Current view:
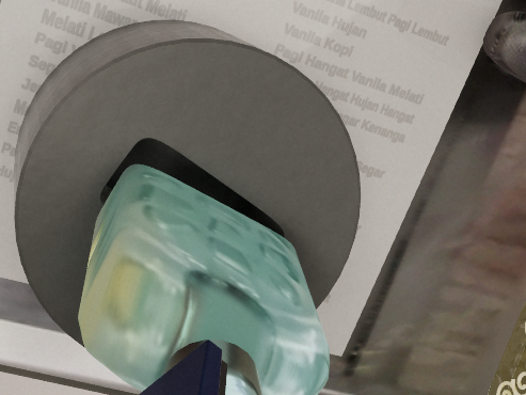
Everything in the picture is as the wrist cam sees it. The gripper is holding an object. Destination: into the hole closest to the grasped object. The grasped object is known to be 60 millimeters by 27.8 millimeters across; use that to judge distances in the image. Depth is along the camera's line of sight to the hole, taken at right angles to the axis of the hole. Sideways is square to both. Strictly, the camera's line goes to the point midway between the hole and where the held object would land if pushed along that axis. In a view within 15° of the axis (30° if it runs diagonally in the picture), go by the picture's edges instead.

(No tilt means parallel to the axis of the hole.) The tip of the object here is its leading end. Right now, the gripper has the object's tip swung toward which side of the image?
Right
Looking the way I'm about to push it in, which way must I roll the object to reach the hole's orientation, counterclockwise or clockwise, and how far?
Clockwise, 8°.
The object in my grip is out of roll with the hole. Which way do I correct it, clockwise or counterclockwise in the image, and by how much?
Clockwise, by 8°.
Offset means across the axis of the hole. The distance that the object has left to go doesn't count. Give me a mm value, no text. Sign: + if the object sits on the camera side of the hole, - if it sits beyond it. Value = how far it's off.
-0.8
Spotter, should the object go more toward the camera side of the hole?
Yes
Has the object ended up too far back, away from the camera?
Yes
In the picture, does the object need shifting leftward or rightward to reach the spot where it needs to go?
It needs shifting rightward.
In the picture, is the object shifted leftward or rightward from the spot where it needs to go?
It's shifted leftward.
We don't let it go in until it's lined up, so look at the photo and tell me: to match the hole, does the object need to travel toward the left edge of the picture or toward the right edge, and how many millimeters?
Toward the right edge, 2.7 mm
